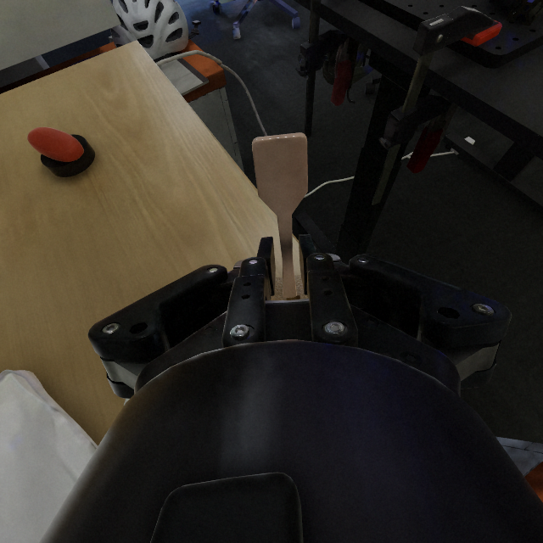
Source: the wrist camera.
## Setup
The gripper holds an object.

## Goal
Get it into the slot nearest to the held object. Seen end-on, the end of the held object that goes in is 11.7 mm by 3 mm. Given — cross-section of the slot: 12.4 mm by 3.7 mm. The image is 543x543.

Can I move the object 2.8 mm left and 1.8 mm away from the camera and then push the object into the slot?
No. That move goes the wrong way. Tilt the object's tail end 4° toward the camera, pivoting on its bottom. Move the object 2.8 mm right and 1.8 mm away from the camera. Then push it straight in.

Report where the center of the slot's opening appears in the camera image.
(293, 297)

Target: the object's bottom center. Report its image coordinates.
(289, 296)

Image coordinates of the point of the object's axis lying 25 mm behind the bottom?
(289, 282)

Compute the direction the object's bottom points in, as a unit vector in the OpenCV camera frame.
[0.09, 0.50, 0.86]

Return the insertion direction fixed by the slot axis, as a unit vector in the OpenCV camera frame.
[0.09, 0.44, 0.90]

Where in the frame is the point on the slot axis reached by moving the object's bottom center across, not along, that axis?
(293, 294)
